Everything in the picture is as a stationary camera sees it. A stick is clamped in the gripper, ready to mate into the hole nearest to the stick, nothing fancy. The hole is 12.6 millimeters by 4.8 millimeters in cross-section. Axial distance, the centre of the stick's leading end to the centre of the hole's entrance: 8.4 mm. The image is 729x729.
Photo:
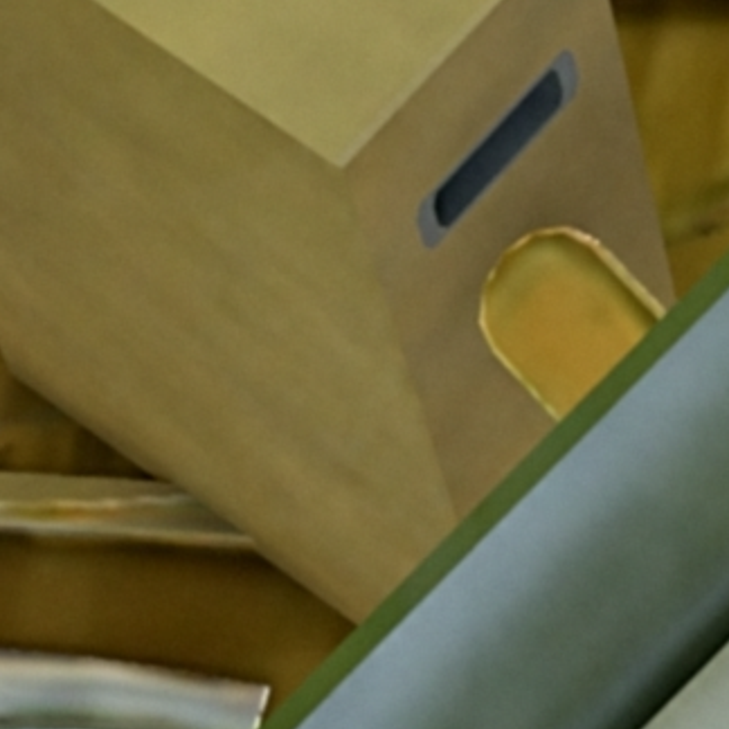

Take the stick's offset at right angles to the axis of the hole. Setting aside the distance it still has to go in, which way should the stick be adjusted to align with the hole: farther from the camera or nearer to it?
Farther

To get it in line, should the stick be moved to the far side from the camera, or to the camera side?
To the far side from the camera, 8.2 mm.

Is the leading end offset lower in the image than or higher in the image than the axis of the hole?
Lower

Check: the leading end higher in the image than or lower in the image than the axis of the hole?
Lower

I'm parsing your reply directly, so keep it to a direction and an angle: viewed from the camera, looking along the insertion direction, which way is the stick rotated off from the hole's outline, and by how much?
counterclockwise 26°

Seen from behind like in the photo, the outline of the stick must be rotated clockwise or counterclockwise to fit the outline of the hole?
clockwise
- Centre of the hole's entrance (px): (498, 149)
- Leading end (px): (506, 253)
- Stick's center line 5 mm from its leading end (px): (556, 307)
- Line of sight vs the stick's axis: 68°
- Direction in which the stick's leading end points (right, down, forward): [-0.65, -0.68, 0.34]
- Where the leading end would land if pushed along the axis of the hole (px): (407, 186)
